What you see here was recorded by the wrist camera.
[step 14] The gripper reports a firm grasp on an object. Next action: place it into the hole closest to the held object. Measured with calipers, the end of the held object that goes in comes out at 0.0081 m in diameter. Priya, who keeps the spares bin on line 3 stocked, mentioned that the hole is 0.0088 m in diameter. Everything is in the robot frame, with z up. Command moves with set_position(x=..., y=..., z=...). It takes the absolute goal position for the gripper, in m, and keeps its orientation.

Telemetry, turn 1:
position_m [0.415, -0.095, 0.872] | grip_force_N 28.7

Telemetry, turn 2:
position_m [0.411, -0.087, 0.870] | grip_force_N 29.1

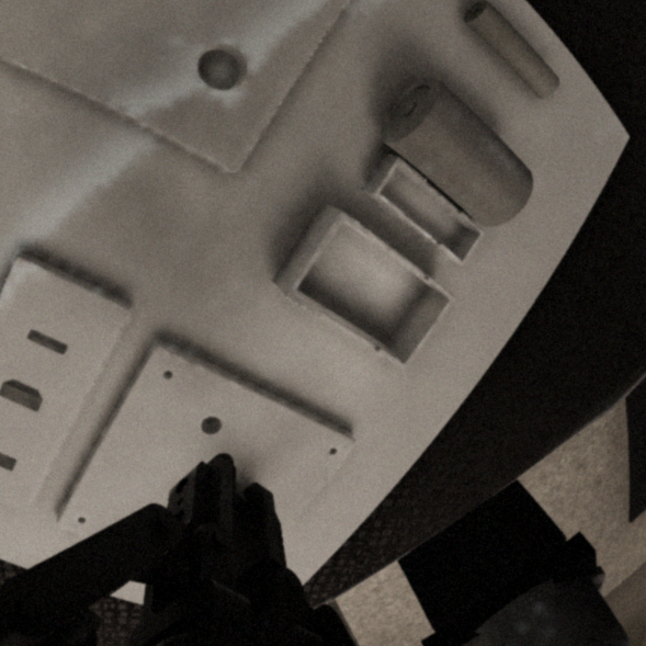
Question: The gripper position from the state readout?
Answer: [0.411, -0.087, 0.870]
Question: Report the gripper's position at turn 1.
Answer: [0.415, -0.095, 0.872]
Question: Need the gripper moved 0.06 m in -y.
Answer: set_position(x=0.411, y=-0.147, z=0.870)
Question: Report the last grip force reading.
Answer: 29.1 N
